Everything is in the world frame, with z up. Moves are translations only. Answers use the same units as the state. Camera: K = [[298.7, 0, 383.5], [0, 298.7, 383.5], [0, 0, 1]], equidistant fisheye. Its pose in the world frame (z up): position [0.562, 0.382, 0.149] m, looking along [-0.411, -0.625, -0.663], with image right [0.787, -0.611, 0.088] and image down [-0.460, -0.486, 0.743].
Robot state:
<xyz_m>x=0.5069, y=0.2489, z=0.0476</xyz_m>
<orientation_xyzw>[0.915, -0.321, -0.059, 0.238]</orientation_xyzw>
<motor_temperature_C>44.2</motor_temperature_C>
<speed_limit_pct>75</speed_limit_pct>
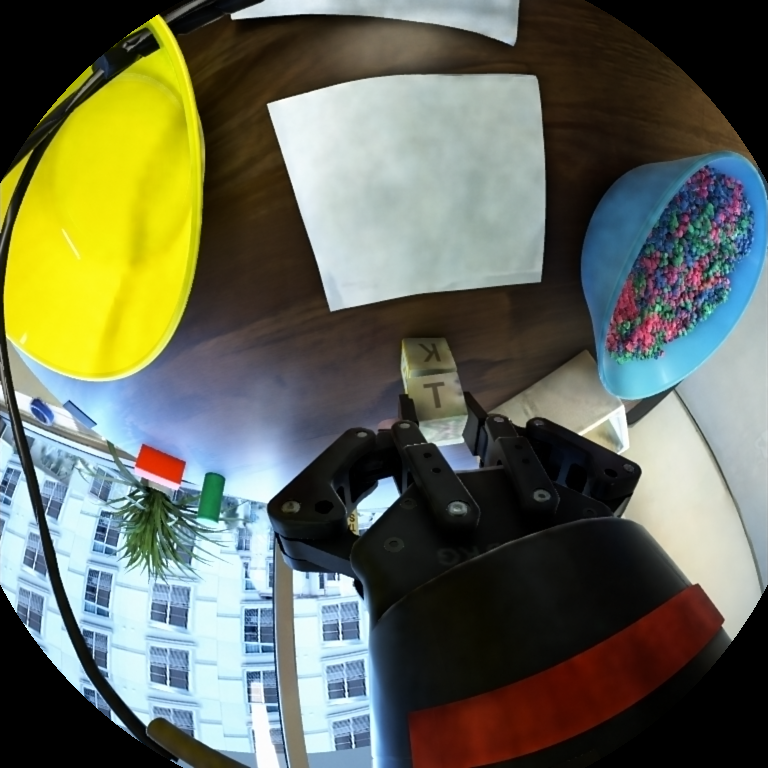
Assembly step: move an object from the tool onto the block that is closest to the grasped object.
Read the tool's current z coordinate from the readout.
0.0476
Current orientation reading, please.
[0.915, -0.321, -0.059, 0.238]
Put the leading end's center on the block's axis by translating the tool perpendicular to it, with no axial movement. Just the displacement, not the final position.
x=-0.0003, y=-0.0015, z=0.0000
